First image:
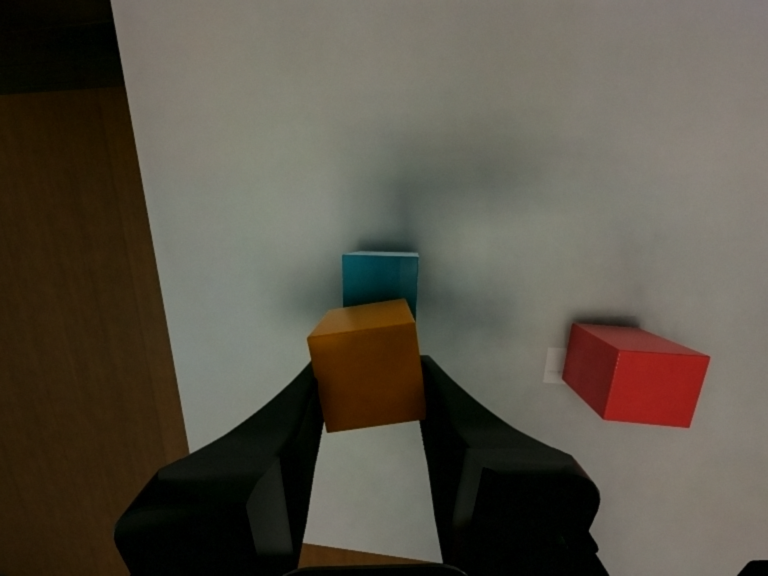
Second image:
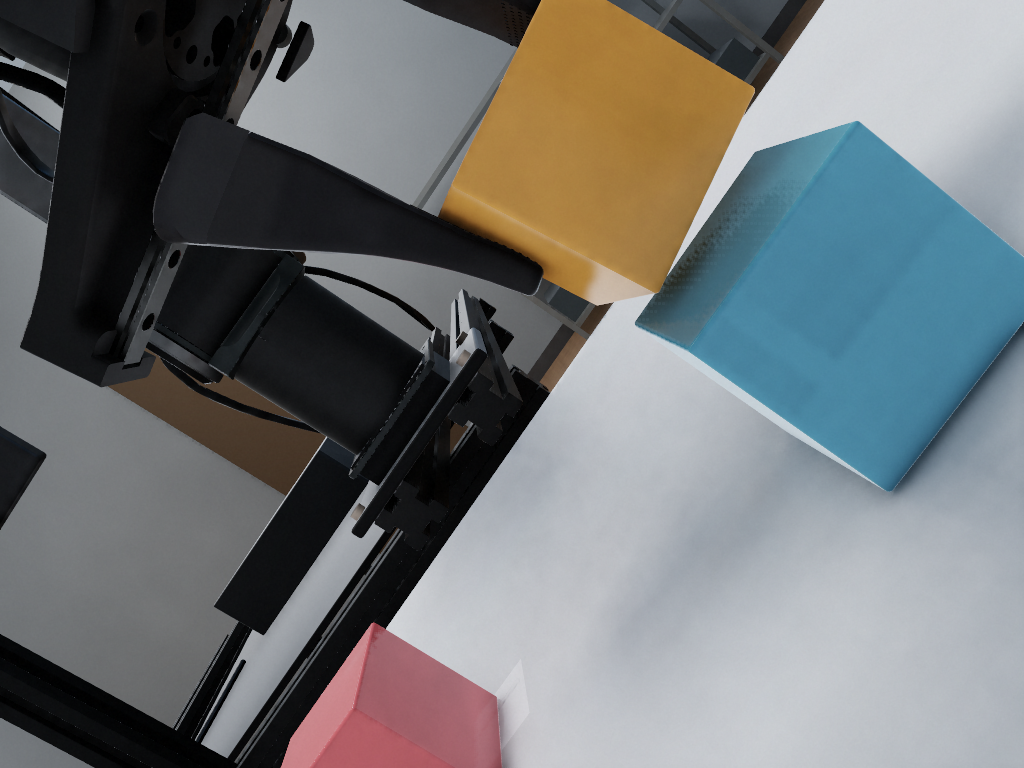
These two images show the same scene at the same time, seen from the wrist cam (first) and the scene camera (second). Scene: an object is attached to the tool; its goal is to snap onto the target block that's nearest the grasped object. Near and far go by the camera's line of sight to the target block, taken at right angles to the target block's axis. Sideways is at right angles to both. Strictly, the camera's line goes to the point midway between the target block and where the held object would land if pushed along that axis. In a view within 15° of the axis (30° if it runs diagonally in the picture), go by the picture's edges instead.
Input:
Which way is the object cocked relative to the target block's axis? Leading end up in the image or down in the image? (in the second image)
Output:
Up
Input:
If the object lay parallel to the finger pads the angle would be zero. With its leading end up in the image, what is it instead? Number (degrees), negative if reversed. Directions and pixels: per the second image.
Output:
-2
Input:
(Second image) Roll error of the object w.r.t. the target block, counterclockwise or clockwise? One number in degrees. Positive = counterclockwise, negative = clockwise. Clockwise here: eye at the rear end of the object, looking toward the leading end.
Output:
9
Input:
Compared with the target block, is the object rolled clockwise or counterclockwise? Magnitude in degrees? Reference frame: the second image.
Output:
Counterclockwise, 9°
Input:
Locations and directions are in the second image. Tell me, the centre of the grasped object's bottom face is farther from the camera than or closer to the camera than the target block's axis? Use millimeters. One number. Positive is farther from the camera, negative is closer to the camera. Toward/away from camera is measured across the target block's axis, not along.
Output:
24.1
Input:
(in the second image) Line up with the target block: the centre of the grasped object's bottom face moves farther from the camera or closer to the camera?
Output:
Closer
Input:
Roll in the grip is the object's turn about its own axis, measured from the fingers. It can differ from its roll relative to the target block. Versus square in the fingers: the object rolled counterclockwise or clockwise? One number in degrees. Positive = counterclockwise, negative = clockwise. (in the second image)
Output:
10
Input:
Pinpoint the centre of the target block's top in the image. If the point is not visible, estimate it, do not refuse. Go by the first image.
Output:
(378, 293)
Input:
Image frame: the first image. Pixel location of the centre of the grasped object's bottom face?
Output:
(372, 340)
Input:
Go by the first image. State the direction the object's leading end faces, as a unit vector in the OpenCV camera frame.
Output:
[-0.01, -0.17, 0.98]
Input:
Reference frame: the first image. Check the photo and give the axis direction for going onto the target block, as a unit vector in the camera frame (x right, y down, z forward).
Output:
[0.12, -0.19, 0.97]
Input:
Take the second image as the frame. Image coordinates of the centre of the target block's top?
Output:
(725, 236)
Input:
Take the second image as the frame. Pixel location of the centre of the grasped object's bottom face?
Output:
(668, 210)
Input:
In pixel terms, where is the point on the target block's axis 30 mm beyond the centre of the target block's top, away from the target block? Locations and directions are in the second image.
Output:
(582, 129)
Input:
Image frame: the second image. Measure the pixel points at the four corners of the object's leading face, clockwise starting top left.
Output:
(676, 145), (759, 86), (659, 294), (597, 307)
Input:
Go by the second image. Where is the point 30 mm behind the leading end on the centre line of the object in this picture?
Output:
(534, 136)
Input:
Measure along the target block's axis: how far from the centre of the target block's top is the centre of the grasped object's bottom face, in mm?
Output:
5.9 mm
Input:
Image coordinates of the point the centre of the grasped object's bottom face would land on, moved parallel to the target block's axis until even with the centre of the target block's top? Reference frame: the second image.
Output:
(692, 227)
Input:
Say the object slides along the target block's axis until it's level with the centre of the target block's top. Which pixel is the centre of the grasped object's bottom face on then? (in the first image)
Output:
(374, 335)
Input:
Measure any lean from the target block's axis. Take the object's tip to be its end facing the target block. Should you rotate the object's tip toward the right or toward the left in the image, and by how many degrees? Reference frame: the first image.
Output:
Toward the right, 6°
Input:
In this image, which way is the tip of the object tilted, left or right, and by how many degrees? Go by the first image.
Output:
Left, 6 degrees
